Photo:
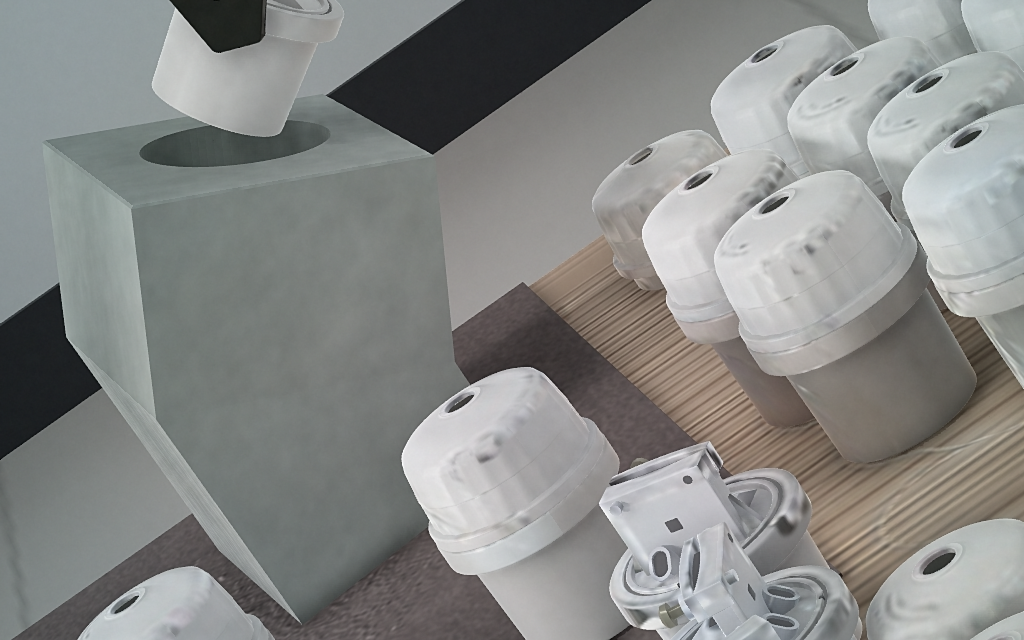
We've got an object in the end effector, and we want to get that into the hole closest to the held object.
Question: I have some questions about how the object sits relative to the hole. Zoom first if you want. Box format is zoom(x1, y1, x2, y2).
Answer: zoom(40, 0, 410, 370)
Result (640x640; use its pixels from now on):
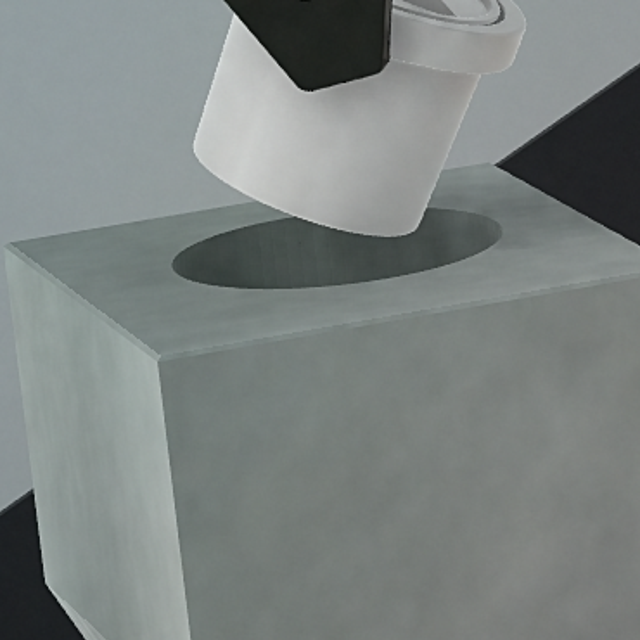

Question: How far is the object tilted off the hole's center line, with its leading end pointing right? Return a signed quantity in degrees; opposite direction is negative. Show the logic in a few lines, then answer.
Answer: Leading end at [305, 185]
10 mm back along its center line: [325, 130]
If it were straight, that would be at [299, 126]
The difference has a component of 26.1 px right
At about 6.12 px/mm, that's 26.1 / 6.12 = 4.3 mm
Its tail end leans asin(4.3 / 10) = 25° that way, so its leading end points left
Final answer: -25

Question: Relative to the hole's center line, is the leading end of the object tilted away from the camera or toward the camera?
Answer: Away

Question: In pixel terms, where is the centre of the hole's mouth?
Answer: [337, 247]

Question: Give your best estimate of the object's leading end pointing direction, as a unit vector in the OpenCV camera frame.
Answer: [-0.35, 0.89, 0.30]

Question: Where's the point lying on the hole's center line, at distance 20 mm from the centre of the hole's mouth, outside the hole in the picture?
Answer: [324, 128]

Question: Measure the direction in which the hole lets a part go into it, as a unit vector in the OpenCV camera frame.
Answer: [0.09, 0.96, 0.27]

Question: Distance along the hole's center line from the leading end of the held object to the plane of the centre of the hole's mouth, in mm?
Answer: 10.9 mm

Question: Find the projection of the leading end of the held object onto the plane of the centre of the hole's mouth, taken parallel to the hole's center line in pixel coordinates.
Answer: [312, 249]
